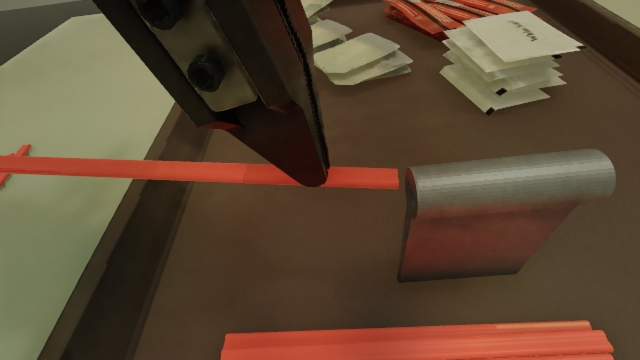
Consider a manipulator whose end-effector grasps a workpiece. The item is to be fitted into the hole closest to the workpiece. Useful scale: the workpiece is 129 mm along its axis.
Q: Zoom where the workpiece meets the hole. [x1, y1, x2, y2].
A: [310, 110, 440, 240]
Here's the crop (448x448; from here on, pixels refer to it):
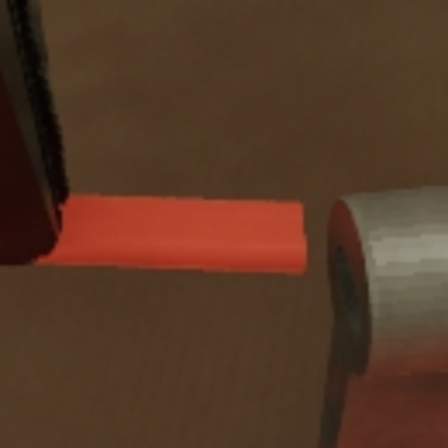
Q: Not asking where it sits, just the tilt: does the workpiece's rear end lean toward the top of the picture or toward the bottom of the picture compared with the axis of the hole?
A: up
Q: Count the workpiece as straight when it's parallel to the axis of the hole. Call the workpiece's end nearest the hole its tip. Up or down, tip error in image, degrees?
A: Down 8.0°
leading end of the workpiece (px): (301, 237)
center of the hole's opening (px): (347, 287)
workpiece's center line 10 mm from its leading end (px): (175, 232)
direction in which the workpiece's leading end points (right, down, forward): [0.99, 0.04, -0.10]
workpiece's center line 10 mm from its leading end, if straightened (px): (176, 249)
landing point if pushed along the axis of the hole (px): (339, 233)
